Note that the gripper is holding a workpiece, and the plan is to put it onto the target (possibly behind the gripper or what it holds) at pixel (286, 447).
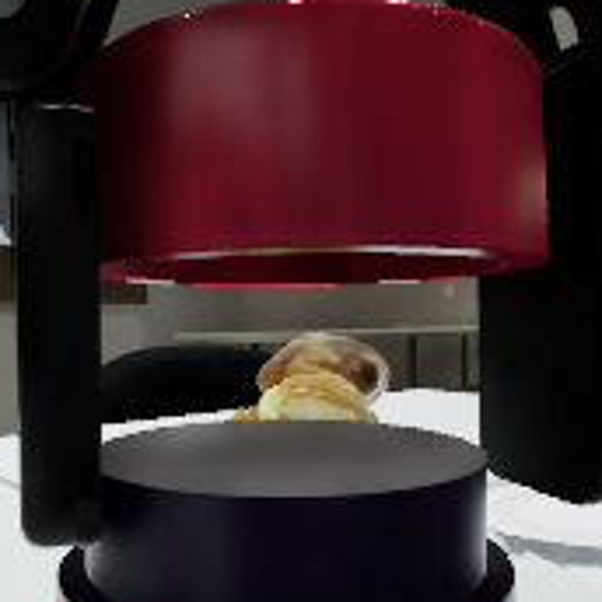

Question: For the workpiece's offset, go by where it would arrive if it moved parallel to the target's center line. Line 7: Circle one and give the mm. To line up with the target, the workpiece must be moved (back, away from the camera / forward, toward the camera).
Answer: Forward, toward the camera, 3.8 mm
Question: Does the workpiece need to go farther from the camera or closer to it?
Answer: Closer to the camera, by 3.8 mm.
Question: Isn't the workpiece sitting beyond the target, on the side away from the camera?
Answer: Yes
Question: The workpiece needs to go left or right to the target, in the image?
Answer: Left
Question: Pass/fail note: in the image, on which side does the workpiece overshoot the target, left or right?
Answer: Right
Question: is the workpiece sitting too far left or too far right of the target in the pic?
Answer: too far right
